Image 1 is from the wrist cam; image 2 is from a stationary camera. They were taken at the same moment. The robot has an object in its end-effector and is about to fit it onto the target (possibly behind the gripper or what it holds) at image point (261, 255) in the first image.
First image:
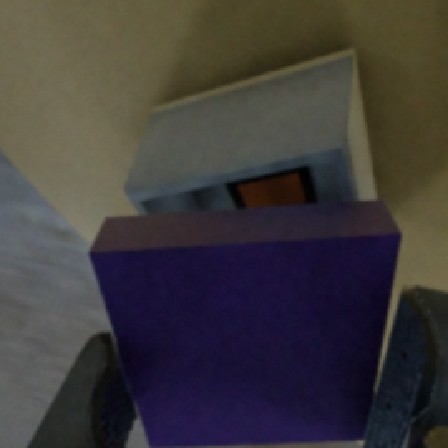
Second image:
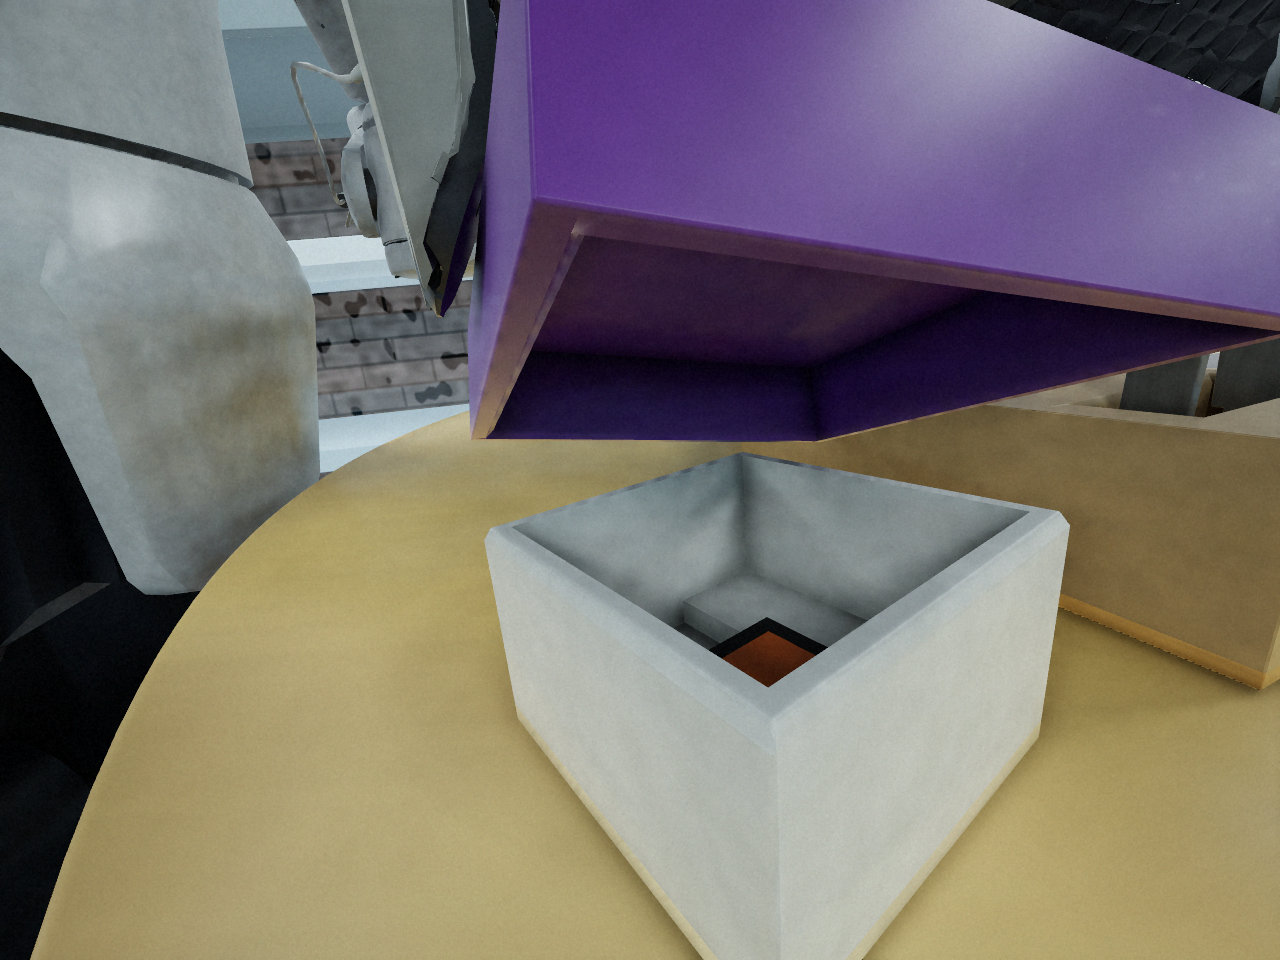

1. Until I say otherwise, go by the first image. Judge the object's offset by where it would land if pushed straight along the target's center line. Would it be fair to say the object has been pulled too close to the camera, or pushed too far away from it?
pushed
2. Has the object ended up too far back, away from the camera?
Yes
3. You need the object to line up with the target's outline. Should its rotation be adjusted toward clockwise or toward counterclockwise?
It should be adjusted toward counterclockwise.
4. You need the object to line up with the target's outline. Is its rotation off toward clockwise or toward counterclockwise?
It's off toward clockwise.
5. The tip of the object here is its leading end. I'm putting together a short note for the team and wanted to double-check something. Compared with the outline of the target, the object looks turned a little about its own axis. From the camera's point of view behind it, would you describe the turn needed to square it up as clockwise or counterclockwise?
Counterclockwise
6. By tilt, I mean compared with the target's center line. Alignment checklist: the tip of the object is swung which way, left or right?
left
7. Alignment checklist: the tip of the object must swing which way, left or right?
right
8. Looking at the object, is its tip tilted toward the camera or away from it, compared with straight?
away
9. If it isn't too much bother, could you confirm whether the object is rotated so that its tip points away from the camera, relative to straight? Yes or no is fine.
Yes
